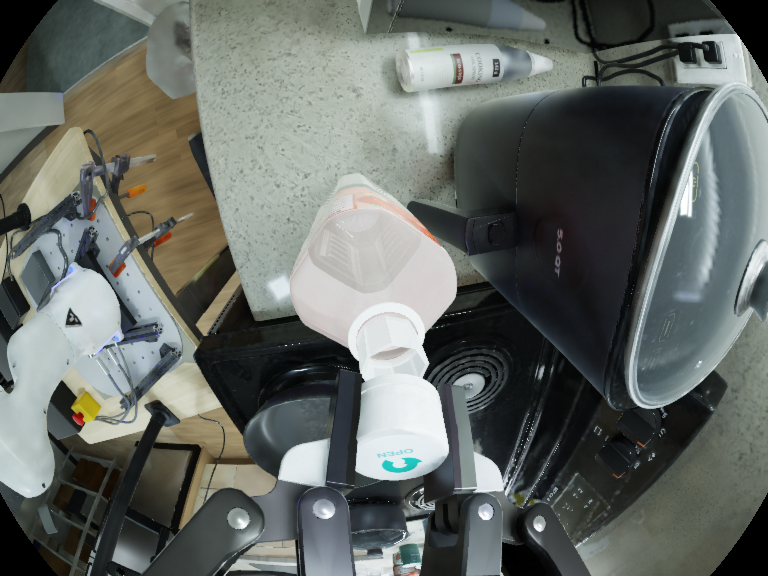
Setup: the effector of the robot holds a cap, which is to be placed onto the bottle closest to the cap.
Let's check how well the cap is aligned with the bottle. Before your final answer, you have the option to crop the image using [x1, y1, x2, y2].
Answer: [300, 310, 480, 490]
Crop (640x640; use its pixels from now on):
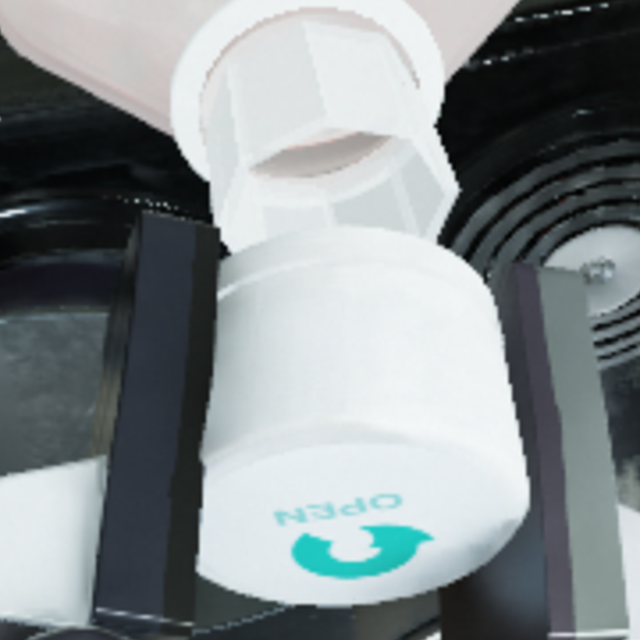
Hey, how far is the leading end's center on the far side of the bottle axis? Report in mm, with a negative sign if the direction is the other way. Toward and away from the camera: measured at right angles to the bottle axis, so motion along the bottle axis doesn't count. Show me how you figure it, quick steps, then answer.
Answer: Leading end at (335, 341), bottle at (338, 212)
Gap along the axis ≈ 13.4 mm
Pushed straight on, it lands at (316, 247)
Its miss has a component of 29.5 px farther from the camera
Scale that way ≈ 6.99 px/mm
Offset = 29.5 / 6.99 = 4.2 mm
Final answer: 4.2
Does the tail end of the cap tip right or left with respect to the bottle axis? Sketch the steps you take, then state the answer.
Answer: Leading end at (335, 341)
20 mm back along its center line: (354, 517)
If it were straight, that would be at (371, 514)
The difference has a component of 17.4 px left
At about 12.24 px/mm, that's 17.4 / 12.24 = 1.4 mm
Its tail end leans asin(1.4 / 20) = 4° that way, so its leading end points right
Final answer: Left
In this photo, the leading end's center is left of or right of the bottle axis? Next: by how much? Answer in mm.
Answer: 3.0 mm left
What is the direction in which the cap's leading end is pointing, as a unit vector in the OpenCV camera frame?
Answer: [-0.05, -0.45, 0.89]
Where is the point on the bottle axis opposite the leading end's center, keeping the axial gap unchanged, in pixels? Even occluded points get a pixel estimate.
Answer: (360, 305)
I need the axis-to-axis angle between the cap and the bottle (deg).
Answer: 4
